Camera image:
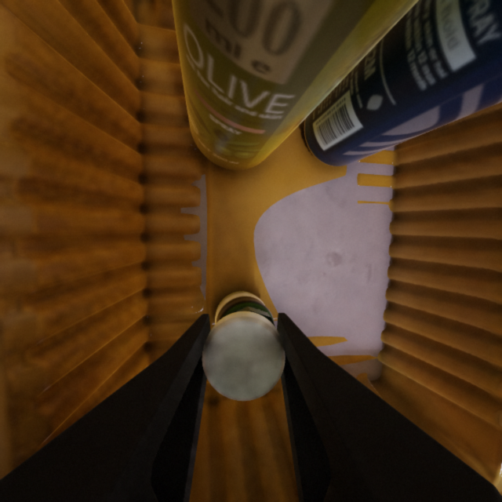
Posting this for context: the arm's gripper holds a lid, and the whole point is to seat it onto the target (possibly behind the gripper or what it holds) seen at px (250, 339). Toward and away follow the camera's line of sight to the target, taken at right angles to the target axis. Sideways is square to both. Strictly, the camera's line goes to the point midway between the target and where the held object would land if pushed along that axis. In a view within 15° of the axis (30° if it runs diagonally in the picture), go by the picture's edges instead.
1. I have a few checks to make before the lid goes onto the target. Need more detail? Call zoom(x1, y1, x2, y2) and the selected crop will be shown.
zoom(170, 270, 330, 430)
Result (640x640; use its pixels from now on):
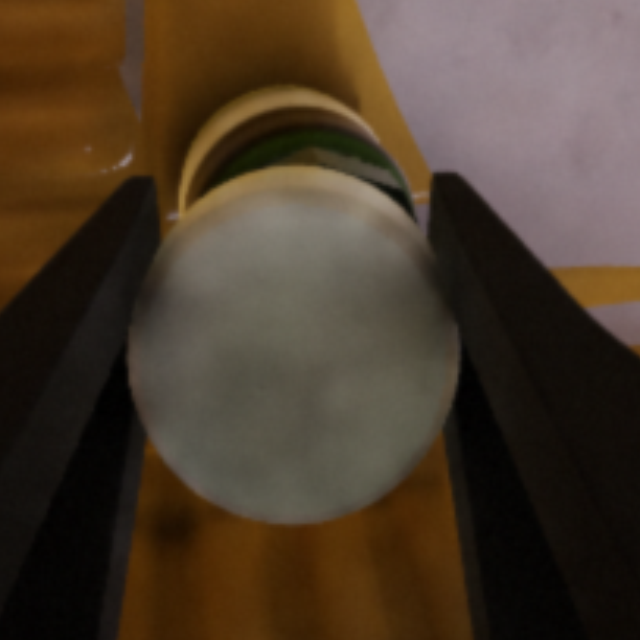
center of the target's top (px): (322, 279)
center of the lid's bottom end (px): (295, 321)
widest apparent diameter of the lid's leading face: 314 px
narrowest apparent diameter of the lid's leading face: 306 px
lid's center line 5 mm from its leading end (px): (294, 341)
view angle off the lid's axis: 22 degrees
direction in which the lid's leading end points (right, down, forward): [-0.02, 0.02, 1.00]
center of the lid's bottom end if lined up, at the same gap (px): (338, 314)
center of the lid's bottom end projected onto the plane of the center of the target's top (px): (282, 285)
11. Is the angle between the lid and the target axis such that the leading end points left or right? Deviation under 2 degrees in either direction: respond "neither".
right
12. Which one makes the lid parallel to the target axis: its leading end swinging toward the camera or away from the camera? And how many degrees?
toward, 10 degrees
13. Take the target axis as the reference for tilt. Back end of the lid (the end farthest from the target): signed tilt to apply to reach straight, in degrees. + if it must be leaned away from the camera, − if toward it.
10°
